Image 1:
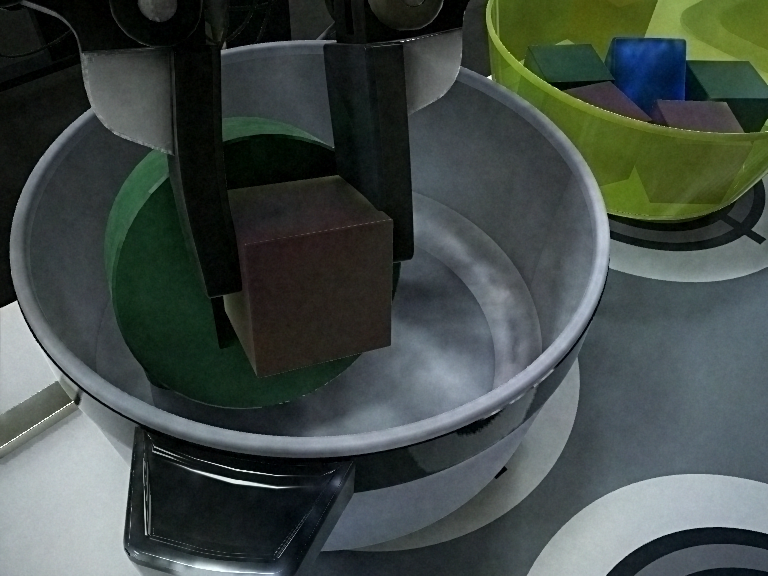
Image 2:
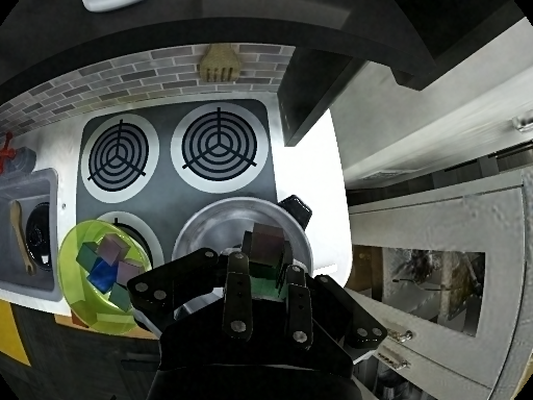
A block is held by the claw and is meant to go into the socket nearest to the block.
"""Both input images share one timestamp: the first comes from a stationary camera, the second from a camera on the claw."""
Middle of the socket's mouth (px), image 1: [270, 282]
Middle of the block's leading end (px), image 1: [281, 243]
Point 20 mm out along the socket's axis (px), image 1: [300, 322]
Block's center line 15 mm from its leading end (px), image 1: [305, 275]
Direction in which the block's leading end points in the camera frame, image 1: [-0.42, -0.43, 0.80]
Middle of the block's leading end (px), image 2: [262, 257]
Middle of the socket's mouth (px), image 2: [262, 258]
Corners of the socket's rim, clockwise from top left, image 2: [249, 249], [275, 254], [276, 268], [247, 263]
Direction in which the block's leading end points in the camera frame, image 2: [-0.21, 0.96, 0.18]
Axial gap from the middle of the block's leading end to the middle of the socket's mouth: 8.0 mm
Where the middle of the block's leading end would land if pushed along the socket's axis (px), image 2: [260, 265]
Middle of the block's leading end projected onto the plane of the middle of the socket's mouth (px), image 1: [270, 231]

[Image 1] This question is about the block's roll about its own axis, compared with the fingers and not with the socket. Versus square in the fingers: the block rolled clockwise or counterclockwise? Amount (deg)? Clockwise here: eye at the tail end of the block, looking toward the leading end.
1° clockwise

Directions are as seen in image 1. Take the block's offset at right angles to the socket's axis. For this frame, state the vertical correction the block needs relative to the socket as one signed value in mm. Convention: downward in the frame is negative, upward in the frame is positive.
-11.7 mm

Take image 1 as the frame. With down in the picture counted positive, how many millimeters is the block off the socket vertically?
-11.7 mm

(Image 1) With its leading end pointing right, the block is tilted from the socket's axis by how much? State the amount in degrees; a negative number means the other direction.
0

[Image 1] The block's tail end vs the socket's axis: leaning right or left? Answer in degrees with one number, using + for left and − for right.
0

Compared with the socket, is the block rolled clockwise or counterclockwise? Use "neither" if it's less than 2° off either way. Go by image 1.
neither

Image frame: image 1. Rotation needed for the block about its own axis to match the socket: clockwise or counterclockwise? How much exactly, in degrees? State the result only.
1° counterclockwise

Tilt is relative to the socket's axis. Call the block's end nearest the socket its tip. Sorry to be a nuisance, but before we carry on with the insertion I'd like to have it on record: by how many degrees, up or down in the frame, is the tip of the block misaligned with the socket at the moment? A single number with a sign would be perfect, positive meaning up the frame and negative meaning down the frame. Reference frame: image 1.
+3°

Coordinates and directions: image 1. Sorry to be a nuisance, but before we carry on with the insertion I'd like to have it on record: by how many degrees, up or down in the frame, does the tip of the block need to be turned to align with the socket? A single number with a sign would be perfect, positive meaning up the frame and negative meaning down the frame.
-3°

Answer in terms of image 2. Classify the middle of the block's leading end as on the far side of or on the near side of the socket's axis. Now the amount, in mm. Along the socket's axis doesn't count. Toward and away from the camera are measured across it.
11.7 mm to the near side

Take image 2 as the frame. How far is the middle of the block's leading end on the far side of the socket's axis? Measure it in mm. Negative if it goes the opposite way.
-11.7
